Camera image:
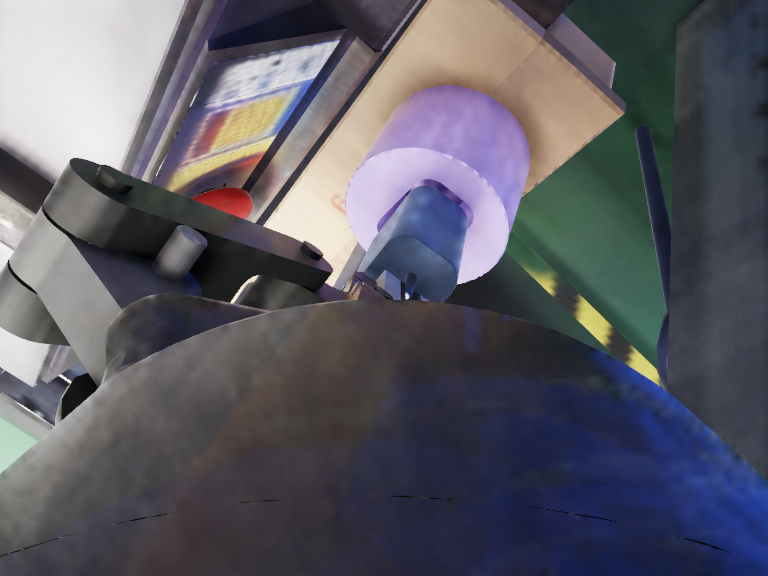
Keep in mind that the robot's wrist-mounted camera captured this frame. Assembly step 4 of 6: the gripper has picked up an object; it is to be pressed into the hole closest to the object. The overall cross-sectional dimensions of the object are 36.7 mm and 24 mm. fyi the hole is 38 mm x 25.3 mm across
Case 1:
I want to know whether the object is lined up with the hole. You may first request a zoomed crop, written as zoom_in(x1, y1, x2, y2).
zoom_in(320, 160, 570, 410)
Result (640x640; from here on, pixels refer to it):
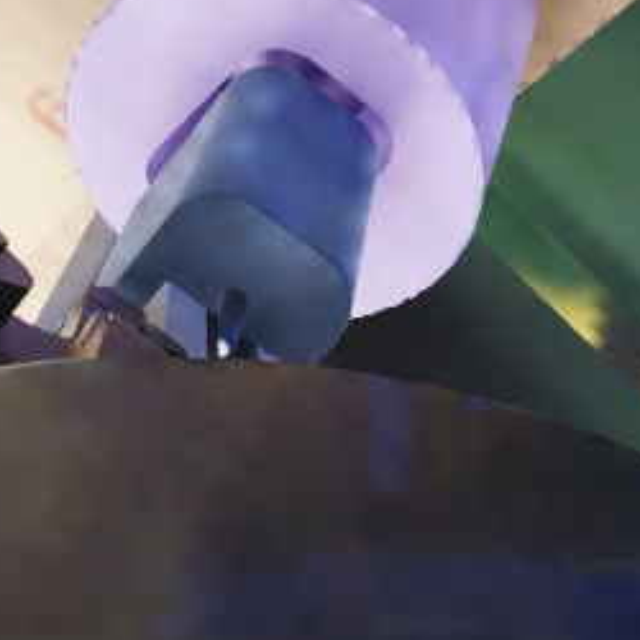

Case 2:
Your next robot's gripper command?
Swing the object's back end 2 degrees left and 19 degrees to the far side, pivoting on its leading end. Turn it 4 degrees clockwise, as seen from its back end. Then push it straight in.

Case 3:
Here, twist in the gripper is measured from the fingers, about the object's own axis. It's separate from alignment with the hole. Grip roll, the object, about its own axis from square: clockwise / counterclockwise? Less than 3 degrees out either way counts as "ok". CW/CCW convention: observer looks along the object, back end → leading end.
ok

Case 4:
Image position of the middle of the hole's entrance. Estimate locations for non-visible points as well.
(265, 161)

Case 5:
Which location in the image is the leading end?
(251, 191)

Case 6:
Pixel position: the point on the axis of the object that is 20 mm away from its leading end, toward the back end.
(231, 248)

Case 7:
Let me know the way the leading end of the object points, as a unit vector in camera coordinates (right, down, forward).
[0.18, -0.45, 0.88]

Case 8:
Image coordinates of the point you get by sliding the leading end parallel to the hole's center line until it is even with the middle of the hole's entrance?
(266, 160)
